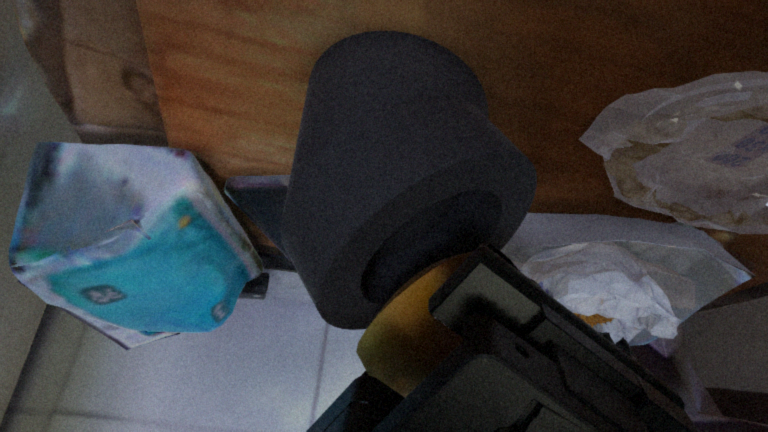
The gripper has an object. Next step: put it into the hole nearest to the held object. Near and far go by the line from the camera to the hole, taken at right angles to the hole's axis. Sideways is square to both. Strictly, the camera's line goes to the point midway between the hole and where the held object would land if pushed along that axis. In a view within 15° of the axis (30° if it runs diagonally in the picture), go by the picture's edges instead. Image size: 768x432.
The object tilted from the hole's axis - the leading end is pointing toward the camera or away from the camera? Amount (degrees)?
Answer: toward, 4°
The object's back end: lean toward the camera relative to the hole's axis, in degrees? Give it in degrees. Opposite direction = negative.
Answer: -4
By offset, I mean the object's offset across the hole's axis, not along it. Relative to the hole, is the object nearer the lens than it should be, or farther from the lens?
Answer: Farther
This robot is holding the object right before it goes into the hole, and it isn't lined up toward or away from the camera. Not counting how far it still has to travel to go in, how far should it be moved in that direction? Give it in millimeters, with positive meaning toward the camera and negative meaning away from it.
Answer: +4.7 mm
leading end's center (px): (416, 299)
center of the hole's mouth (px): (433, 251)
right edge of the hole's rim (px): (501, 203)
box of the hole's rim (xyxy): [360, 189, 502, 304]
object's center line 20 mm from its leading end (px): (449, 338)
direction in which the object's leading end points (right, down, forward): [-0.60, -0.66, 0.46]
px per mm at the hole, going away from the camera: 1.1
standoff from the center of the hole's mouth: 10.5 mm
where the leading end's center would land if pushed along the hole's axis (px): (403, 279)
